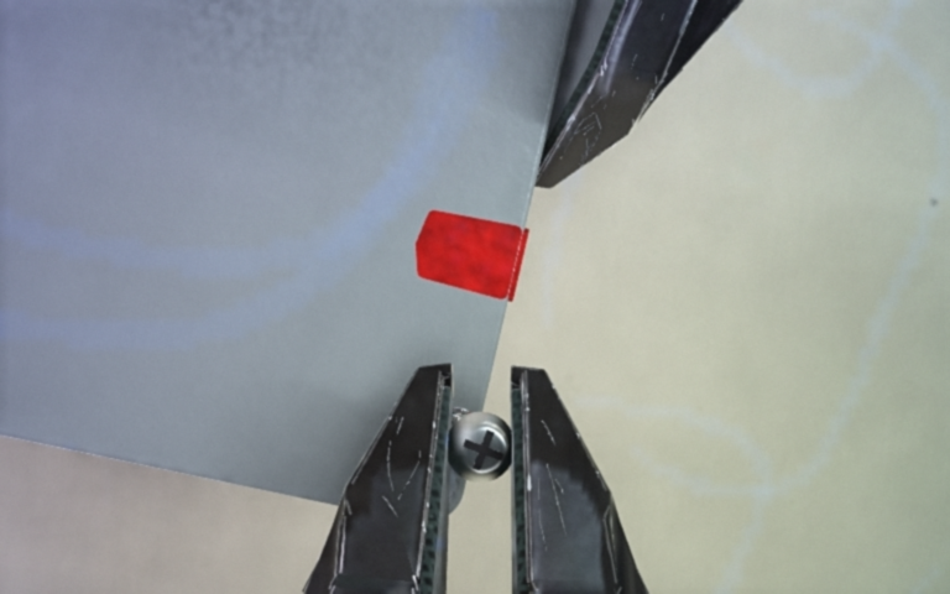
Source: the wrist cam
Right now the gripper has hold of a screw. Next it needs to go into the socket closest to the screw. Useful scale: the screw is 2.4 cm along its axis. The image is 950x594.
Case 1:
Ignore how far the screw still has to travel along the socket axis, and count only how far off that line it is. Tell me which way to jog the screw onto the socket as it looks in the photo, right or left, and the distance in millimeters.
Left, 4 millimeters
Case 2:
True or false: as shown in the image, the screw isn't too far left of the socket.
True
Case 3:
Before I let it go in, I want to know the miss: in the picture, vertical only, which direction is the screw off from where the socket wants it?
Up
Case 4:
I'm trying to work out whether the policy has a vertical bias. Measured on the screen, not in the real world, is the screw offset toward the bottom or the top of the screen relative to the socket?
Top
